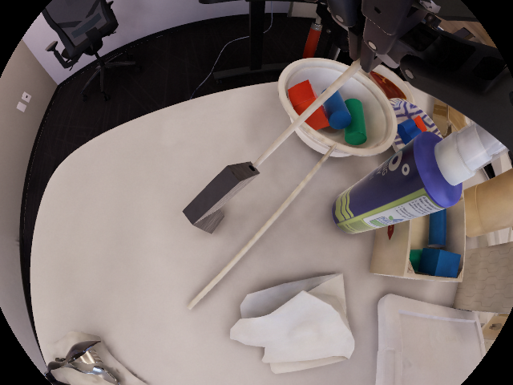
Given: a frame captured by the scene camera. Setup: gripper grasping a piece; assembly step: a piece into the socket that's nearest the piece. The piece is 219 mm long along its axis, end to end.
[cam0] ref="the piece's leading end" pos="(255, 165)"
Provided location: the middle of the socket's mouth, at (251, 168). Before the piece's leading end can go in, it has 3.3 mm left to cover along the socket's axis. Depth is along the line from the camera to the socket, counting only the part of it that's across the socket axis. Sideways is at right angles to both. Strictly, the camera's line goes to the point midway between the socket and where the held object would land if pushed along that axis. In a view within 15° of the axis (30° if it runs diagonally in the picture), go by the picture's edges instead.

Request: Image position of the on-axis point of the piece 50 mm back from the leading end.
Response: (303, 116)
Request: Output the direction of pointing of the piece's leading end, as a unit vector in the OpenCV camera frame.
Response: [-0.60, 0.55, 0.57]
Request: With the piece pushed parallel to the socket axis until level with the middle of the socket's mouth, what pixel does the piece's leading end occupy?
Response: (252, 168)
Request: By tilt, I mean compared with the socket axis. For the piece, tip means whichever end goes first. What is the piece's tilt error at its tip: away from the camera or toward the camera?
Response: The tip is off by 14° away from the camera.
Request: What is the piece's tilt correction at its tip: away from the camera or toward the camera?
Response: The tip needs 14° toward the camera.
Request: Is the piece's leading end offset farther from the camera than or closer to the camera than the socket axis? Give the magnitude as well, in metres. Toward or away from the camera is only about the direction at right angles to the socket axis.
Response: Can't tell exactly from this view: probably between 0.0040 m closer and 0.0070 m farther. A closer look or another angle would help.
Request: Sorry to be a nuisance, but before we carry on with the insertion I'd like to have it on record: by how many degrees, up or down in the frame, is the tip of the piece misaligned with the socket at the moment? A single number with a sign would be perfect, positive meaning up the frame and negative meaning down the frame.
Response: -4°
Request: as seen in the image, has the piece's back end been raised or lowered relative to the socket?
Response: it's been raised.
